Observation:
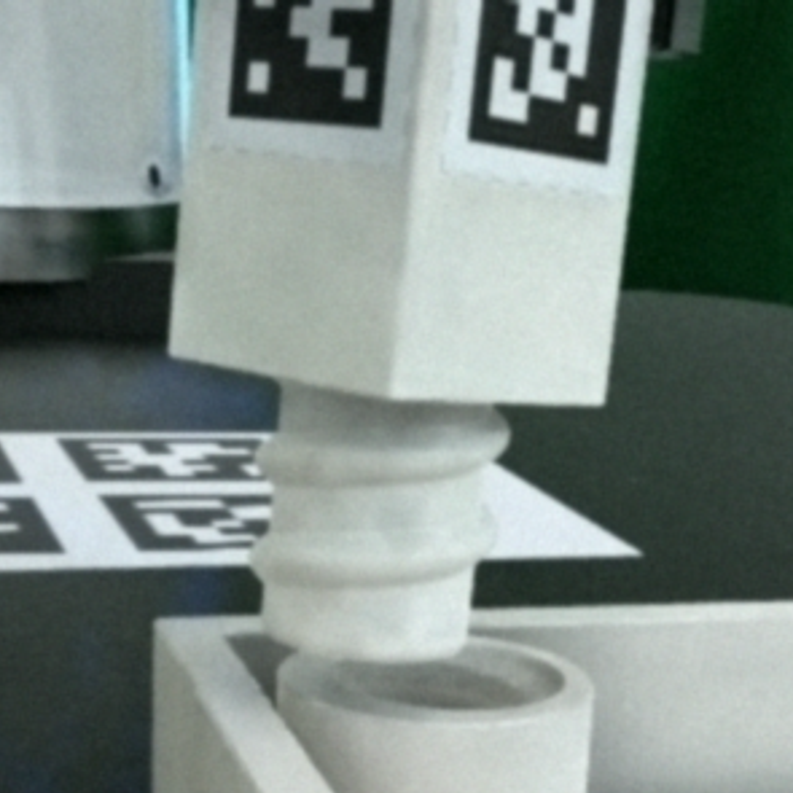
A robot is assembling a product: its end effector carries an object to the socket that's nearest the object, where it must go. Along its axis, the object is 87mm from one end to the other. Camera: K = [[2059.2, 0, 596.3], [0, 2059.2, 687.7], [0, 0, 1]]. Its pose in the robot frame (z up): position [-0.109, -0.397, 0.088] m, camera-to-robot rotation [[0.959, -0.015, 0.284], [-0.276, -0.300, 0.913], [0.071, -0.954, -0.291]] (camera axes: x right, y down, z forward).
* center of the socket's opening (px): (449, 675)
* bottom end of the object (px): (362, 642)
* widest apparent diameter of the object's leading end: 205 px
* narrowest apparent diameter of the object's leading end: 40 px
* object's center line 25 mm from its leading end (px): (387, 388)
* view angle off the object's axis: 78.6°
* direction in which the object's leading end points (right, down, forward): [-0.12, 0.97, 0.21]

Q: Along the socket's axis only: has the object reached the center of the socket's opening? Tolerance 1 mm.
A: no
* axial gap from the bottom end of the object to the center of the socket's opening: 5.1 mm
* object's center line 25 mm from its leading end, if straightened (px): (372, 390)
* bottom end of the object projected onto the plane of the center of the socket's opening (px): (360, 692)

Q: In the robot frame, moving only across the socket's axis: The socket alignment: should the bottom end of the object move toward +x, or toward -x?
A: +x

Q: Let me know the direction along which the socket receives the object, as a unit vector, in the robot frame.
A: [0.00, 0.00, -1.00]

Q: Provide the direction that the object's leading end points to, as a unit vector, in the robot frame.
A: [-0.07, -0.07, -1.00]

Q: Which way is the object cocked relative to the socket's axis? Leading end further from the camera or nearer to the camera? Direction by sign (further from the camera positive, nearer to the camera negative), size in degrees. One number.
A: -4.7

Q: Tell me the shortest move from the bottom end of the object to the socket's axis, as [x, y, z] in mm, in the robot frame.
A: [10.1, 5.3, 0.0]

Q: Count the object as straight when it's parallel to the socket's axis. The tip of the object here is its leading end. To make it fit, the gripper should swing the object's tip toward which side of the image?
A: Right

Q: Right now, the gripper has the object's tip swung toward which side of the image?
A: Left

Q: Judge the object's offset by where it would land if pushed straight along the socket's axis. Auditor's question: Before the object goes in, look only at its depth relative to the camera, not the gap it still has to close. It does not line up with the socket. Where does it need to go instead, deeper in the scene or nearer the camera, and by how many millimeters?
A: Deeper in the scene, 7.3 mm

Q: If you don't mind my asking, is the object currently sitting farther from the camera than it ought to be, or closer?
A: closer
